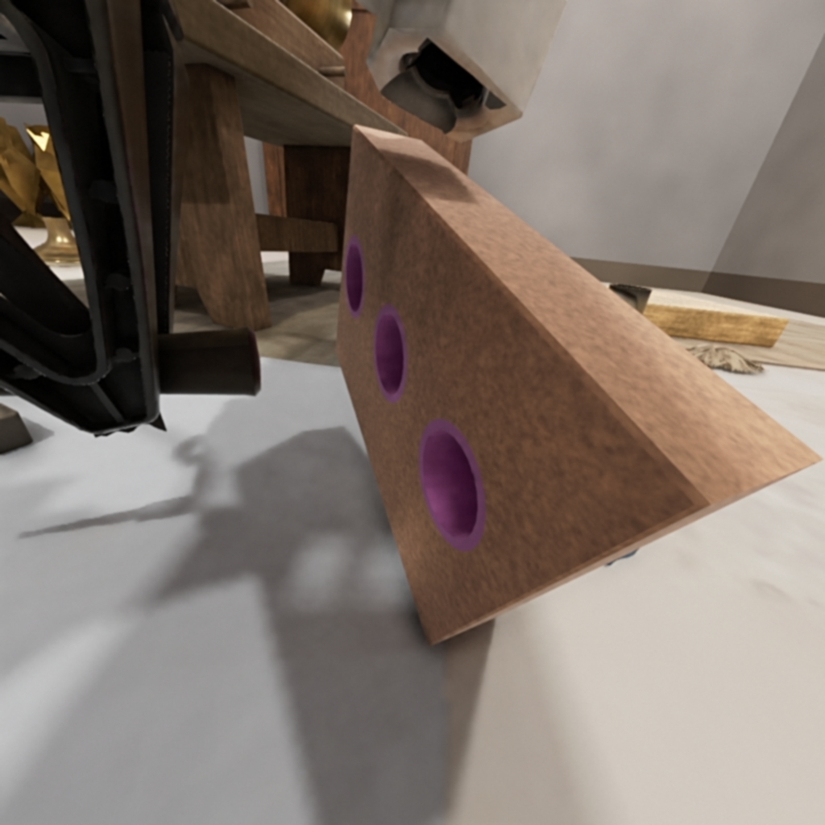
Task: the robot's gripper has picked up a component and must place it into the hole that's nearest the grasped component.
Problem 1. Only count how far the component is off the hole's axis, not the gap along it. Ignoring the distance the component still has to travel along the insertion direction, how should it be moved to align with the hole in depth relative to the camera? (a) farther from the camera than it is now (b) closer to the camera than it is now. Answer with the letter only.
b
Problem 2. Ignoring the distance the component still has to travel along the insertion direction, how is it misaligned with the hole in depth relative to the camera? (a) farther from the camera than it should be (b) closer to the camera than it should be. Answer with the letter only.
a
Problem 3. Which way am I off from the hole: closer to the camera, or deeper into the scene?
Deeper into the scene.
